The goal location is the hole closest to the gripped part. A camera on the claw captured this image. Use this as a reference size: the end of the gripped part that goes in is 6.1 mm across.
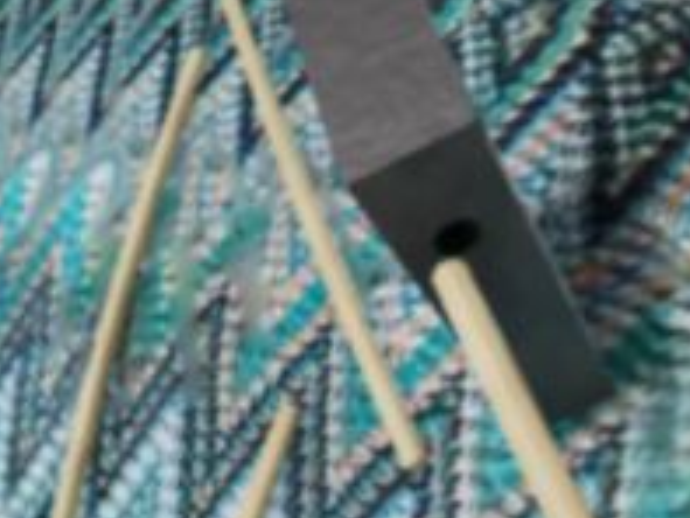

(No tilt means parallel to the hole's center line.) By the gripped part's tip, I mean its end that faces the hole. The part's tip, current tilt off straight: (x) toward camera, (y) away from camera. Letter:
x
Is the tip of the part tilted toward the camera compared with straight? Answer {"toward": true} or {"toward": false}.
{"toward": true}
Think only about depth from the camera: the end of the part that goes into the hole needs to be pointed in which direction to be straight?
Away from the camera
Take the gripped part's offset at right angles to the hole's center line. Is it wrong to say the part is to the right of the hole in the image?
Yes
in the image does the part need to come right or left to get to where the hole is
right
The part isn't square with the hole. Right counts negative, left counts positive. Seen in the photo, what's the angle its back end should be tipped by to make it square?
2°
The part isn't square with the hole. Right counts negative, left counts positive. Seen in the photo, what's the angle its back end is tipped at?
-2°
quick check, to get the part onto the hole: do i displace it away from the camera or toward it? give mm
away from the camera, 2.1 mm
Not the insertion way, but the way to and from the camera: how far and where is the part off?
2.1 mm too close to the camera
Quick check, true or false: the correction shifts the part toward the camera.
False
